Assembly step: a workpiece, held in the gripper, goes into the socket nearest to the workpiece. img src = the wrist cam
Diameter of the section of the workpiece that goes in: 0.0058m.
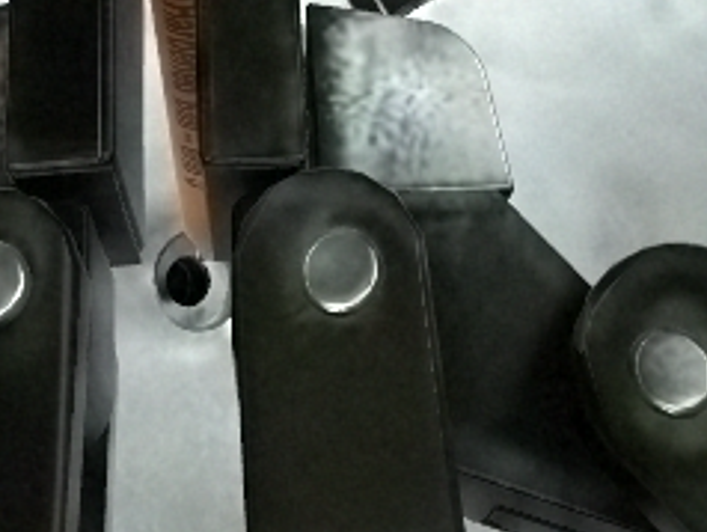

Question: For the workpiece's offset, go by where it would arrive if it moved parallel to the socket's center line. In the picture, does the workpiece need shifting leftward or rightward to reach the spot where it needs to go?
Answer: It needs shifting leftward.
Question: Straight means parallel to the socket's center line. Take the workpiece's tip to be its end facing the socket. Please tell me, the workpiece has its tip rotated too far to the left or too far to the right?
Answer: Too far to the right.
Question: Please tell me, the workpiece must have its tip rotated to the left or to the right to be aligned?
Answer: To the left.
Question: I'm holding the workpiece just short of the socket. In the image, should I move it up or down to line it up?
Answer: down
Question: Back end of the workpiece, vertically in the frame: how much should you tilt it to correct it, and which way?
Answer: 13.9°, down
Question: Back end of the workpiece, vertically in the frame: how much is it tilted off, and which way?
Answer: 13.9°, up
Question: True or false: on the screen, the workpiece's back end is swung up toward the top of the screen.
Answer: True
